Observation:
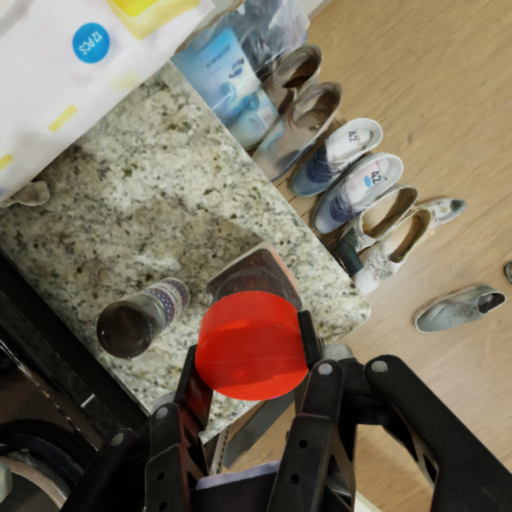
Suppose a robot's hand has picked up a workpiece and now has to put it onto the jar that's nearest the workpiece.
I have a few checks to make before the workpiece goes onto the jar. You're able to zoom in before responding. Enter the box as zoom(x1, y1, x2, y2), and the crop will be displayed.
zoom(160, 230, 350, 420)
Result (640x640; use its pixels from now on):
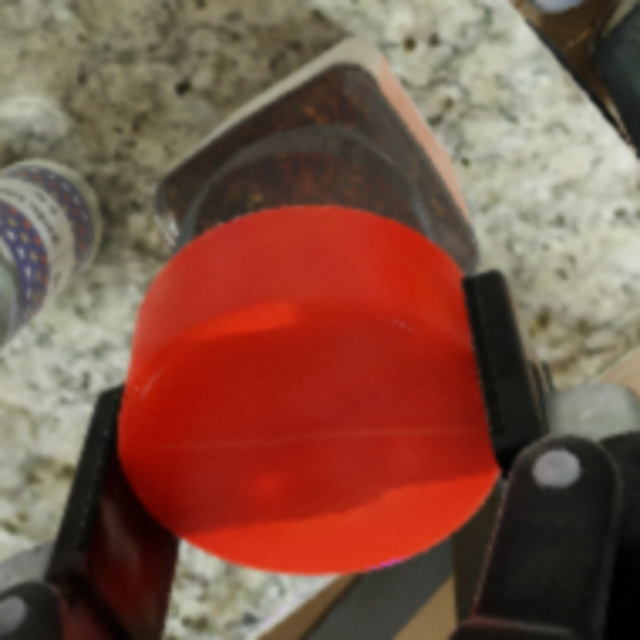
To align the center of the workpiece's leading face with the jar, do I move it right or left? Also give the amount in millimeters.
left, 3.8 mm
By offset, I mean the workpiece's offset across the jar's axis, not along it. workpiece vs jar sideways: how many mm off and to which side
3.8 mm, right
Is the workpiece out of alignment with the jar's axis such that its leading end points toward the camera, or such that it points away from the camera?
toward
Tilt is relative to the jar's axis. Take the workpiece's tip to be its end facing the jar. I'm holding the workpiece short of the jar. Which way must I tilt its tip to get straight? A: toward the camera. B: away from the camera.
B
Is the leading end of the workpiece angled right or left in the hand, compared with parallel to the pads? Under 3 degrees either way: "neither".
neither
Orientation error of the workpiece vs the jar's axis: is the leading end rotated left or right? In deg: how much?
left, 9 degrees
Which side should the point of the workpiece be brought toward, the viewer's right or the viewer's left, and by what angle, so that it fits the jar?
The viewer's right, 9°
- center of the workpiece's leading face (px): [310, 344]
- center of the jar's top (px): [301, 285]
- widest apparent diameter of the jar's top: 272 px
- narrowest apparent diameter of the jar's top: 261 px
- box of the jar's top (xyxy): [167, 151, 438, 415]
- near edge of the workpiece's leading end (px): [357, 204]
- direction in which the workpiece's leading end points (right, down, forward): [-0.02, -0.49, 0.87]
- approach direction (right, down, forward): [0.06, -0.12, 0.99]
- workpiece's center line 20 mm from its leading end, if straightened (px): [298, 396]
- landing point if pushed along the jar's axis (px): [321, 291]
